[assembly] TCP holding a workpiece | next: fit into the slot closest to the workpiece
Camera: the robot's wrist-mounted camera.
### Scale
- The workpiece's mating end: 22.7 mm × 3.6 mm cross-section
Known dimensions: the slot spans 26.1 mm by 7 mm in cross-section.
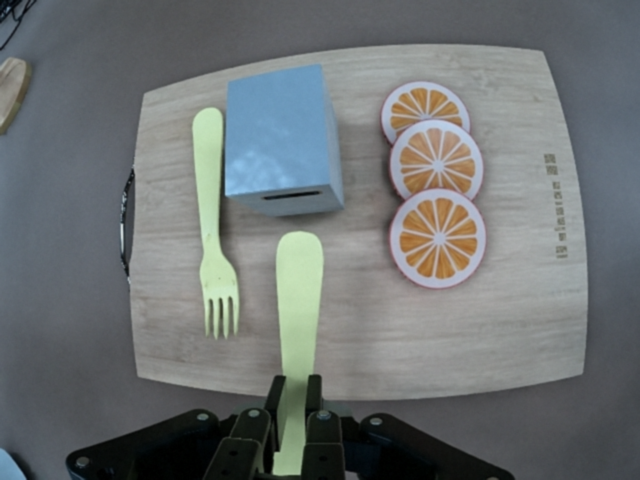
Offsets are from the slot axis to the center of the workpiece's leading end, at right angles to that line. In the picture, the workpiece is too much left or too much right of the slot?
Too much right

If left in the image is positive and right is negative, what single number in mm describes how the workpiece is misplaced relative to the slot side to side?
-3.0 mm

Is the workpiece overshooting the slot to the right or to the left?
right

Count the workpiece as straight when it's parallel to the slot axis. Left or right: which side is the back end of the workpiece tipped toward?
Left

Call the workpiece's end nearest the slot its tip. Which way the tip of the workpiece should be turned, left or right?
It should be turned to the left.

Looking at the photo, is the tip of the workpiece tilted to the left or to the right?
To the right.

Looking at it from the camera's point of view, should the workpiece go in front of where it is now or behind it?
front

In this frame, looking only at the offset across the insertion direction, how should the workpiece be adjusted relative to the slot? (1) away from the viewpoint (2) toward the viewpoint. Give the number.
2

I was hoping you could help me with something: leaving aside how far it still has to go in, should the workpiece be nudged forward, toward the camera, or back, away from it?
forward
